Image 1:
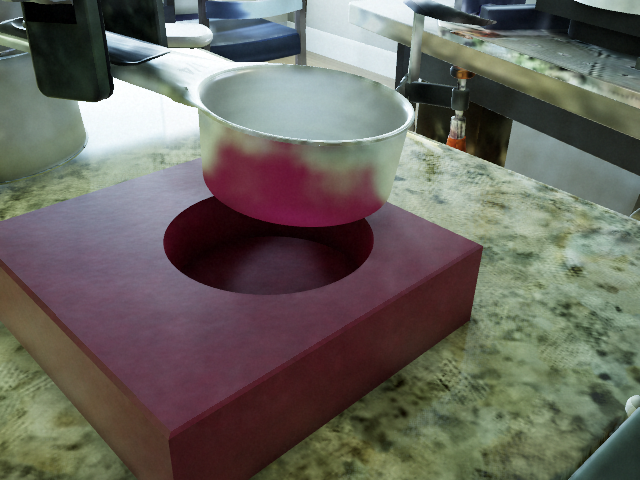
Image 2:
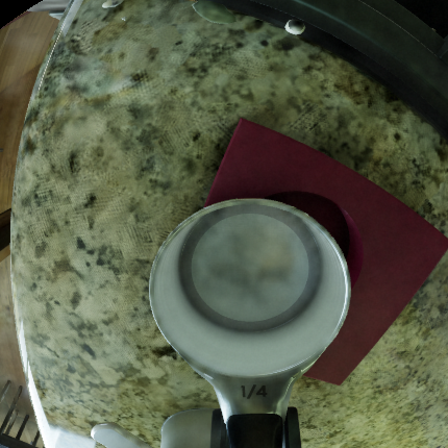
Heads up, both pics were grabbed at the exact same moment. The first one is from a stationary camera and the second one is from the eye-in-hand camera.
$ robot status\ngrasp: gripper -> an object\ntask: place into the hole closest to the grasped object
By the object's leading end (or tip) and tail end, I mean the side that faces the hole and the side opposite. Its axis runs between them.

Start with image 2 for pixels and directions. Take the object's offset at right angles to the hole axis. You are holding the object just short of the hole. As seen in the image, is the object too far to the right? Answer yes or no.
No
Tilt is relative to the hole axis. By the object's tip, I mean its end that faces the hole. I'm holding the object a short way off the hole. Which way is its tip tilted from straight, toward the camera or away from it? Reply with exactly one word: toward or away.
away
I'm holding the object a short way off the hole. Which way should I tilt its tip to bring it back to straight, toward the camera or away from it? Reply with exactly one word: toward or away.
toward
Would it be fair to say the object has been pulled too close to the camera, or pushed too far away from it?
pulled
